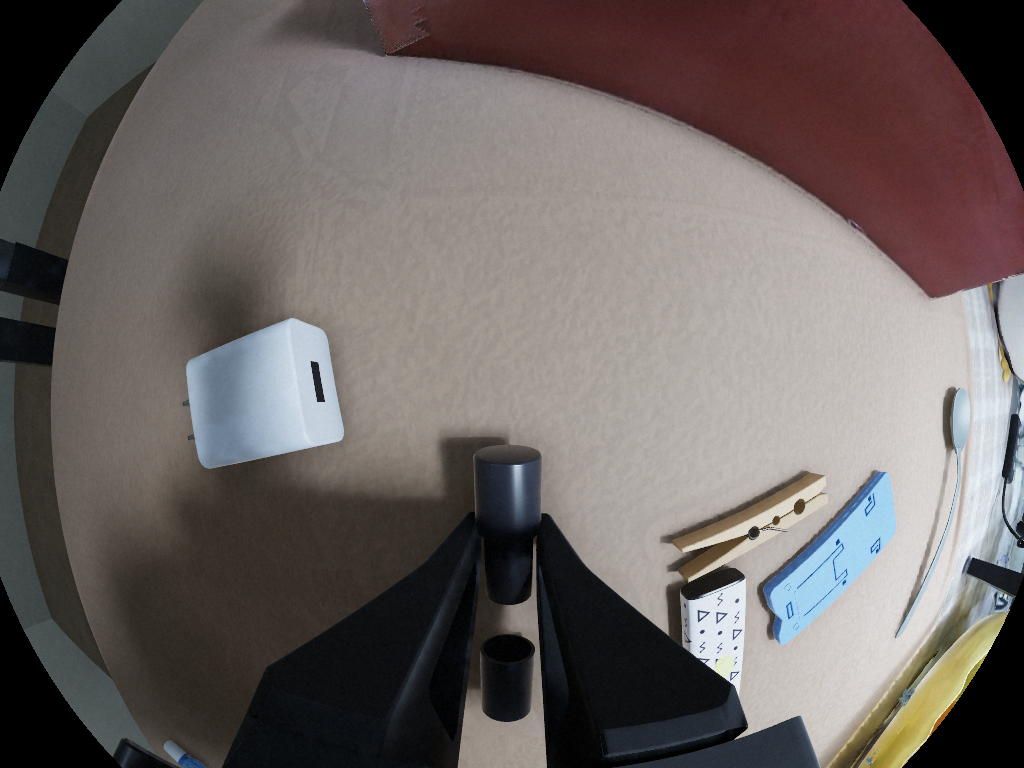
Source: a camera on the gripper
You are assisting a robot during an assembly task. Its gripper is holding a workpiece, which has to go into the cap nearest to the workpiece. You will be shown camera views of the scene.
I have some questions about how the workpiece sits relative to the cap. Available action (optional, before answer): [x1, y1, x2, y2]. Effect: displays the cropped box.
[400, 438, 730, 768]
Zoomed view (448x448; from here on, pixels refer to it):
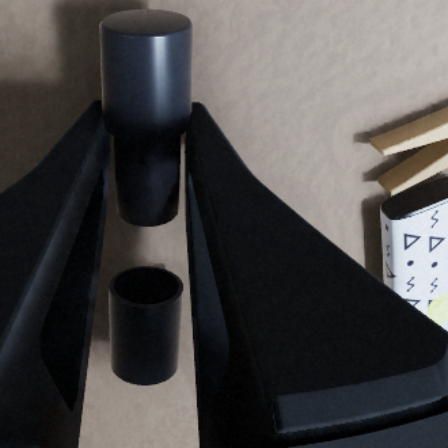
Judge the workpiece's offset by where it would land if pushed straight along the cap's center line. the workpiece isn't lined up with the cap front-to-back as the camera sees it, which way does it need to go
back, away from the camera
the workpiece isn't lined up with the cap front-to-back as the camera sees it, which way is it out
forward, toward the camera
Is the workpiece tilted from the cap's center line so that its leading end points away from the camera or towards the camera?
Away
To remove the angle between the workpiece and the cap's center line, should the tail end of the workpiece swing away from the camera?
Yes
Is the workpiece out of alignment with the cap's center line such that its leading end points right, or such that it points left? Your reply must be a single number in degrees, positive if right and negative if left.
1
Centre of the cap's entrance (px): (146, 285)
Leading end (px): (147, 208)
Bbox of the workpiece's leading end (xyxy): [116, 190, 179, 227]
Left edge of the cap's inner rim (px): (113, 284)
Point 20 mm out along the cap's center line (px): (147, 217)
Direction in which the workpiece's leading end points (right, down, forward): [0.00, 0.99, 0.10]
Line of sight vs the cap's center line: 53°
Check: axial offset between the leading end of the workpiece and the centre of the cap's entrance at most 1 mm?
No
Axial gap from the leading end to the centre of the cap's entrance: 23.5 mm
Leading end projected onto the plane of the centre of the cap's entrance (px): (146, 289)
